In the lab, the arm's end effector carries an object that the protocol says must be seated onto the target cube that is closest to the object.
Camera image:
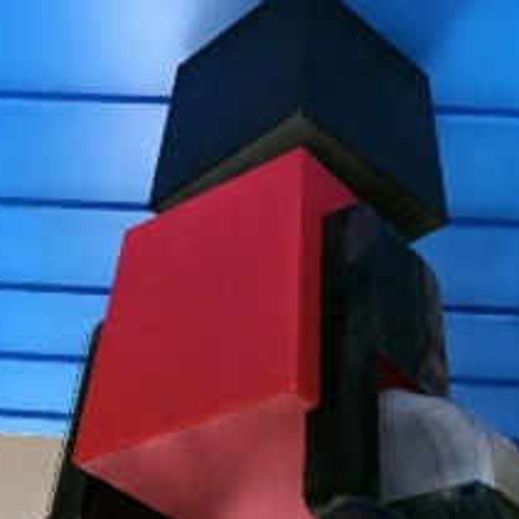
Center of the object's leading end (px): [278, 249]
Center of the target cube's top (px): [296, 217]
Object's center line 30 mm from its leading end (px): [268, 444]
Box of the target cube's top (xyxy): [144, 108, 452, 304]
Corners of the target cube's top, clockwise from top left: [144, 210], [300, 108], [452, 225], [294, 304]
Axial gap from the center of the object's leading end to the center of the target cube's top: 5.1 mm
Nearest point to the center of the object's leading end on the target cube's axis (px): [295, 244]
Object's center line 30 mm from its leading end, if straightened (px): [268, 444]
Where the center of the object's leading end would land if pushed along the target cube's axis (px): [280, 222]
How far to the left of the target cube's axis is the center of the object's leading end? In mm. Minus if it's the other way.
2.6
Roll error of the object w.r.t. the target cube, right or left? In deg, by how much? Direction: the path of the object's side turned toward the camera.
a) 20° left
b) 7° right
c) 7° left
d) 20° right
b
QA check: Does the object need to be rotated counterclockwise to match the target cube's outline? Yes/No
Yes
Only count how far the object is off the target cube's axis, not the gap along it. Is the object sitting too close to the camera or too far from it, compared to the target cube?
Too far
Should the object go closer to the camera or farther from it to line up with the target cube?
Closer
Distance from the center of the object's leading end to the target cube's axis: 3.1 mm
